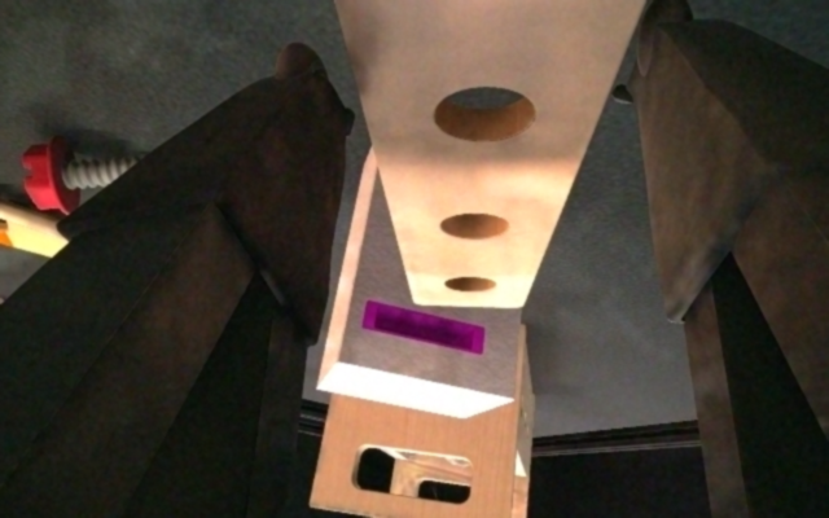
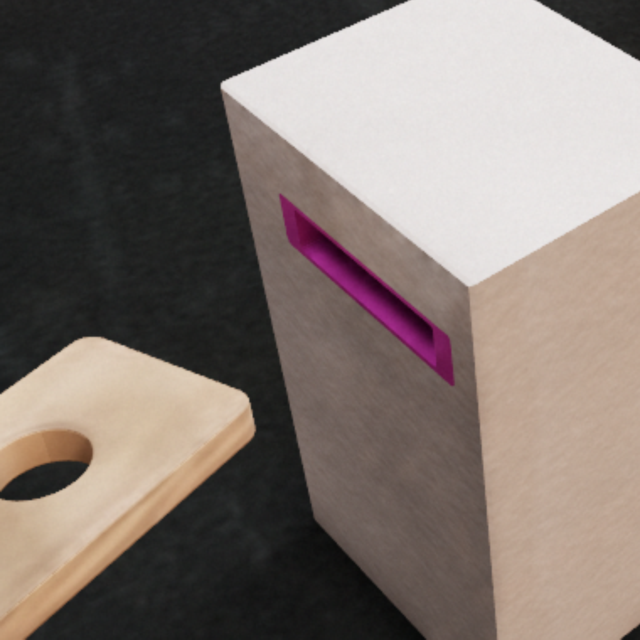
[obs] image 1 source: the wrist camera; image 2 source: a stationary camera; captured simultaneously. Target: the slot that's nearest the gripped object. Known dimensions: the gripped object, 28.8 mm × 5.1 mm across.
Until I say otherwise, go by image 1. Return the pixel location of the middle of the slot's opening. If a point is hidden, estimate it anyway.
(425, 327)
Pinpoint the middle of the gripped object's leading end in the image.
(468, 297)
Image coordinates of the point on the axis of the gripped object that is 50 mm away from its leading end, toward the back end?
(473, 229)
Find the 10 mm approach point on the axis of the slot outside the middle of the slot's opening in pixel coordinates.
(435, 318)
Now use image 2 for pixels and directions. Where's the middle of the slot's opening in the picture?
(362, 286)
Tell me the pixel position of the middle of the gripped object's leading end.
(174, 377)
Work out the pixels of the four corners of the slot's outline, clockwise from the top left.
(293, 208), (432, 327), (436, 368), (301, 249)
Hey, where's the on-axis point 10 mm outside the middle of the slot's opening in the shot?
(297, 321)
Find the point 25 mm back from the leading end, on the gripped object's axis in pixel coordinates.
(17, 502)
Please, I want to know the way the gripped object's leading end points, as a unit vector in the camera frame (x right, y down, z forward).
[0.51, -0.51, 0.69]
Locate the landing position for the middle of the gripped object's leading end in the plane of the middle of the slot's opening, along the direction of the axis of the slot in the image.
(347, 284)
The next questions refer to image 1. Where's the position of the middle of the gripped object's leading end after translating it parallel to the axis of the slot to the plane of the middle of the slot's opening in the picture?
(439, 322)
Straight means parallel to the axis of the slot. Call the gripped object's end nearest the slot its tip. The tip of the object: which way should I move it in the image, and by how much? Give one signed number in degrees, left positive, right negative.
19.4°
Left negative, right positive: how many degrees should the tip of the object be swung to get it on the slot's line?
-19.4°
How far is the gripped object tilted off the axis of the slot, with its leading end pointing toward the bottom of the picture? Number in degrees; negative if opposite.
-2.9
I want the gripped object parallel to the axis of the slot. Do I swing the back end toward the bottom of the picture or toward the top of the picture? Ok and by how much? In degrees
Up, 2.9°
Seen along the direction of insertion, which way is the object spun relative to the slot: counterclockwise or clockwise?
It's spun counterclockwise.
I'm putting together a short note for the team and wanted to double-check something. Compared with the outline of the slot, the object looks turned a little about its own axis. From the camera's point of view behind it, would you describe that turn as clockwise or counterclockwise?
Counterclockwise
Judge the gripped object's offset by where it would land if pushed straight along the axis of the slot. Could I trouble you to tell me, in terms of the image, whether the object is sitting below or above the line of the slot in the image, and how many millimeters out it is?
Above, 1.8 mm
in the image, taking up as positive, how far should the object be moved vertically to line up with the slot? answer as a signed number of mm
-1.8 mm
